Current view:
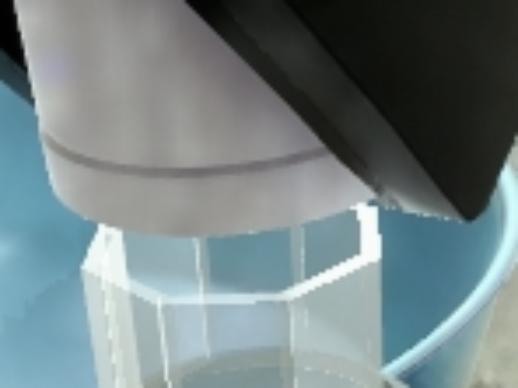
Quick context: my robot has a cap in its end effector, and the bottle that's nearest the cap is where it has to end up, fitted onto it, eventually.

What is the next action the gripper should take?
Tilt the cap's top 4° right and 3° away from the camera, pivoting on its leading end. Shift the cap 0.0012 m left and 0.0015 m toward the camera. Then slide it straight on.
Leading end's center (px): [244, 149]
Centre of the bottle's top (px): [235, 236]
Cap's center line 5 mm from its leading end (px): [235, 87]
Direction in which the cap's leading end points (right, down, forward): [0.08, 0.86, 0.50]
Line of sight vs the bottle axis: 66°
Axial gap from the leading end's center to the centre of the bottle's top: 0.0065 m
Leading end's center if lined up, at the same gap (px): [228, 157]
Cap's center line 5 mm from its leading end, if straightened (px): [239, 86]
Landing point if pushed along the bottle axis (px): [249, 227]
